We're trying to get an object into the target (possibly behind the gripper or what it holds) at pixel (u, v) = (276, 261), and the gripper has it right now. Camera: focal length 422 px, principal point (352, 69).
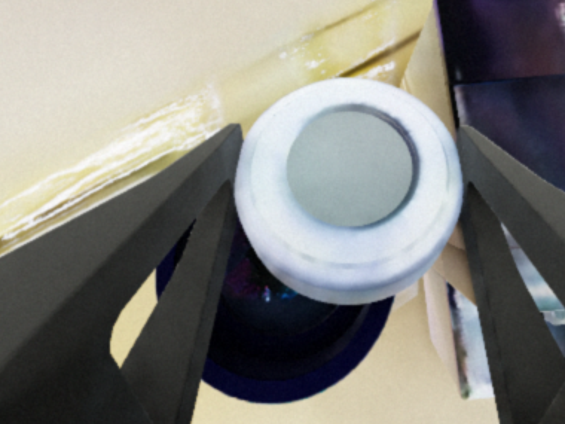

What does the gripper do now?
Swing the object's rear end 23° toward the bottom of the picture, pivoting on its leading end. Move the object 22.2 mm left and 21.3 mm toward the bottom of the picture. Then push it straight in.
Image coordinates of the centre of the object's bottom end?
(348, 187)
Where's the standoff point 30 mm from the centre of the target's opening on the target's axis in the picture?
(254, 279)
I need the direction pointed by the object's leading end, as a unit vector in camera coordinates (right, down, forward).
[-0.01, 0.65, 0.76]
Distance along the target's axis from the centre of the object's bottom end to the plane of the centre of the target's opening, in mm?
Can't tell exactly when looking along the axis: probably 7 to 22 mm. A side view would settle it.
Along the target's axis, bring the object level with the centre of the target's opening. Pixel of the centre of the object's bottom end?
(349, 188)
